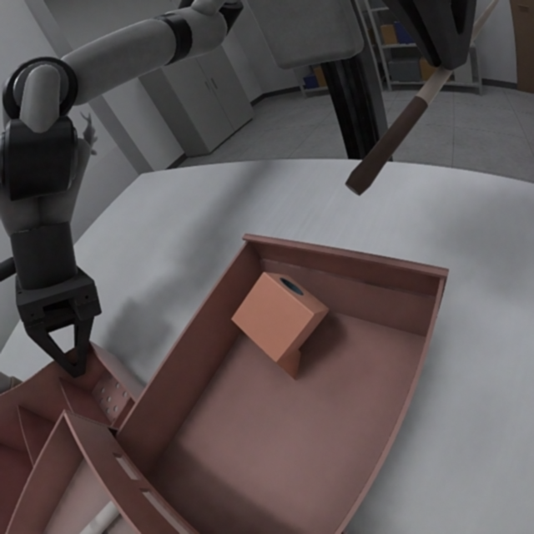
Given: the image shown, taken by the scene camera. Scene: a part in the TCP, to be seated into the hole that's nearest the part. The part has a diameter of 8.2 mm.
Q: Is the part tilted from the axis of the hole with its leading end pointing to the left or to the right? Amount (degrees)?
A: left, 4.4°
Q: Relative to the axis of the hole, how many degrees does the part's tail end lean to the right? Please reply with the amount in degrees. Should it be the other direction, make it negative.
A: 4.4
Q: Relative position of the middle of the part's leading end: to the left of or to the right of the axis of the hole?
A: left
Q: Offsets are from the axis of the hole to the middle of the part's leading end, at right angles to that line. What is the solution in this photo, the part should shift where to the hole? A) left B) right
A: B
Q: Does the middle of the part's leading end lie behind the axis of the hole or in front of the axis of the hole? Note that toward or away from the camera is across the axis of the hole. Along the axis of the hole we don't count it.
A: in front
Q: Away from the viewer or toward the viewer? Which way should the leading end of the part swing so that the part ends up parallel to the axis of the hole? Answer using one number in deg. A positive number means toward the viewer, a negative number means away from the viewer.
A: 4.2
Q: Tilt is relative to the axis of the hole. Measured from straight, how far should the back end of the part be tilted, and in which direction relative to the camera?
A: 4.2°, away from the camera
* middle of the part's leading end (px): (352, 189)
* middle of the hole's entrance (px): (291, 286)
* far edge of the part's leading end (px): (351, 191)
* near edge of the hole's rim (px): (290, 288)
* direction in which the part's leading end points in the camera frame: [-0.60, 0.75, 0.28]
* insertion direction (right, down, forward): [-0.55, 0.81, 0.20]
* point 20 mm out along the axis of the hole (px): (321, 244)
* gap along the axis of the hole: 42.1 mm
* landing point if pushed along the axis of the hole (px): (284, 286)
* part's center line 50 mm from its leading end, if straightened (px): (415, 93)
